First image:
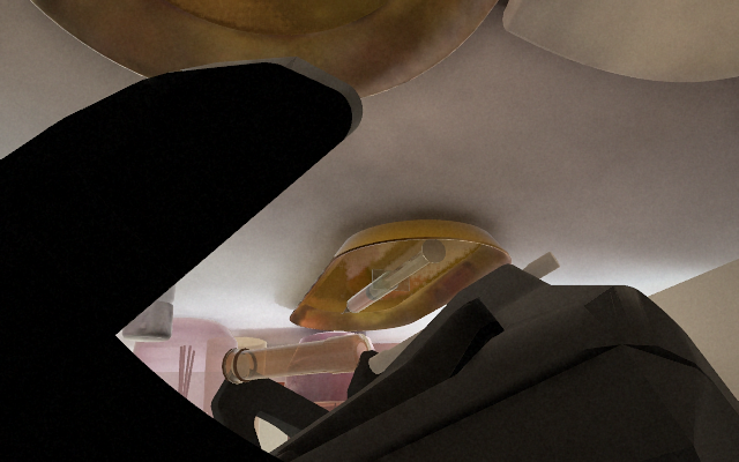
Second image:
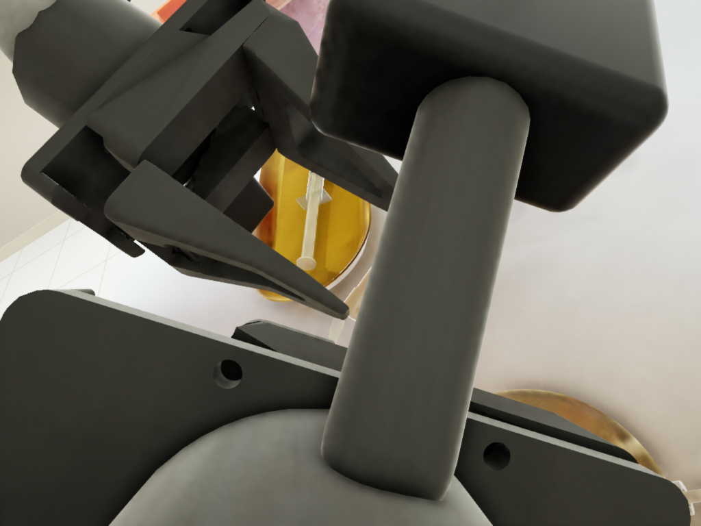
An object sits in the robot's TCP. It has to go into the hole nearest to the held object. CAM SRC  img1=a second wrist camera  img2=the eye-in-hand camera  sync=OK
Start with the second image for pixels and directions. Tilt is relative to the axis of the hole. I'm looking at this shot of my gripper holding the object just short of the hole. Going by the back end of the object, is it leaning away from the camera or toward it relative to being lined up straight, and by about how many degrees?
Away from the camera, 9.8°
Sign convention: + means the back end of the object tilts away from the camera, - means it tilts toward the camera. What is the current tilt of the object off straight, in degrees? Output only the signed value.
+9.8
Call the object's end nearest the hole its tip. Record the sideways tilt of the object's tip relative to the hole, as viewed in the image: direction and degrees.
Left, 15.3°
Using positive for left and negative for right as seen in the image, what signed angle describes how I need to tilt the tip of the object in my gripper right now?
-15.3°
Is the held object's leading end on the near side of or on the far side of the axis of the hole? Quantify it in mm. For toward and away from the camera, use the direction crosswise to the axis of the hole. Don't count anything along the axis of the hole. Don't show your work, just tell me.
near side, 3.1 mm
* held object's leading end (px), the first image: [373, 366]
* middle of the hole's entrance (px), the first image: [361, 352]
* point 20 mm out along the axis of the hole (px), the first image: [434, 339]
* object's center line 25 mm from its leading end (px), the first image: [456, 317]
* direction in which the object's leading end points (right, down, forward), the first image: [-0.74, 0.54, 0.40]
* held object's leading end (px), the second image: [339, 318]
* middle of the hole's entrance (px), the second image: [350, 315]
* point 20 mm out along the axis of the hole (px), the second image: [318, 364]
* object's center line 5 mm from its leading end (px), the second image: [334, 332]
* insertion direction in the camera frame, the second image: [0.55, -0.81, 0.19]
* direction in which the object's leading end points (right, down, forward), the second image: [0.31, -0.95, 0.03]
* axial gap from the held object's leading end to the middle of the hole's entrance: 3.3 mm
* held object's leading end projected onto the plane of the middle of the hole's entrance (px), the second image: [344, 310]
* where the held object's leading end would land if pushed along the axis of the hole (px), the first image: [362, 368]
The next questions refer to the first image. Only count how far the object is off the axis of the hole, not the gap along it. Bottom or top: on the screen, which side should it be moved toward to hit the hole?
top
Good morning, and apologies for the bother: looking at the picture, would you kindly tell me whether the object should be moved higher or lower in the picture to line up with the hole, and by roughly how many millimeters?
Higher, by 3.9 mm
